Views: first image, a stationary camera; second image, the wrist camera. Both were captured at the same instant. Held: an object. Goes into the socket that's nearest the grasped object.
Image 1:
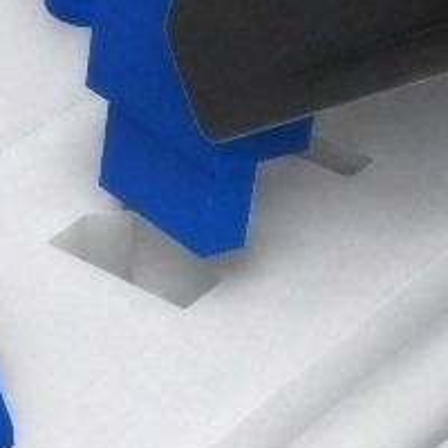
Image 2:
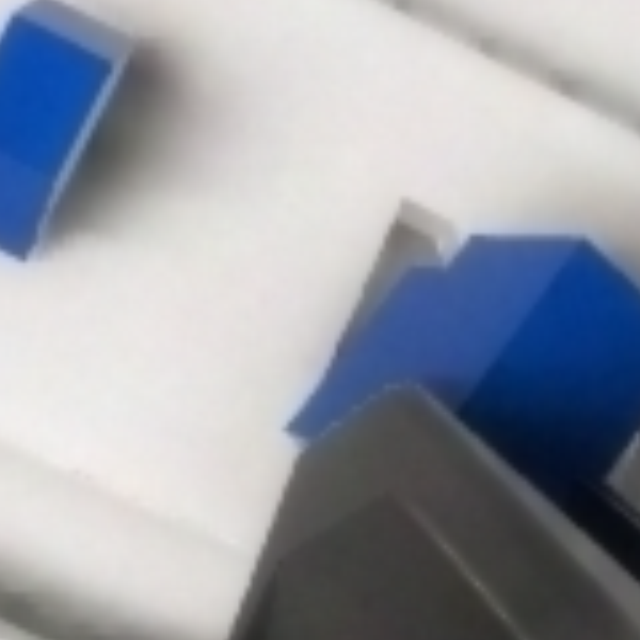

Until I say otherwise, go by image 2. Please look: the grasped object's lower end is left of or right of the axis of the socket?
Left
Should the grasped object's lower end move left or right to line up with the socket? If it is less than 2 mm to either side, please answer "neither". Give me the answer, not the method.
Right
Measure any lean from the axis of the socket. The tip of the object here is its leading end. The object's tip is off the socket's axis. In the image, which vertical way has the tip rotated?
Up
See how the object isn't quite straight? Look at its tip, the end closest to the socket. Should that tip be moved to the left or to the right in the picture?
Right
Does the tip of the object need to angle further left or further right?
Further right
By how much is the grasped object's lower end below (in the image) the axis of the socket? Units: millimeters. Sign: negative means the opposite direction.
5.2
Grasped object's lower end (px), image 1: (181, 212)
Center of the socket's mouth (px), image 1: (144, 251)
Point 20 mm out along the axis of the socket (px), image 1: (143, 90)
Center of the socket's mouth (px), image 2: (412, 317)
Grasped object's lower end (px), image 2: (385, 378)
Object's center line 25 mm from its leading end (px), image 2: (539, 417)
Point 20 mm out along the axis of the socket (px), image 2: (485, 311)
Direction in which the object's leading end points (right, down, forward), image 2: [-0.39, 0.11, 0.91]
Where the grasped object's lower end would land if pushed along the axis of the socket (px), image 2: (358, 376)
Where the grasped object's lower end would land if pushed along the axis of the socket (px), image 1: (180, 286)
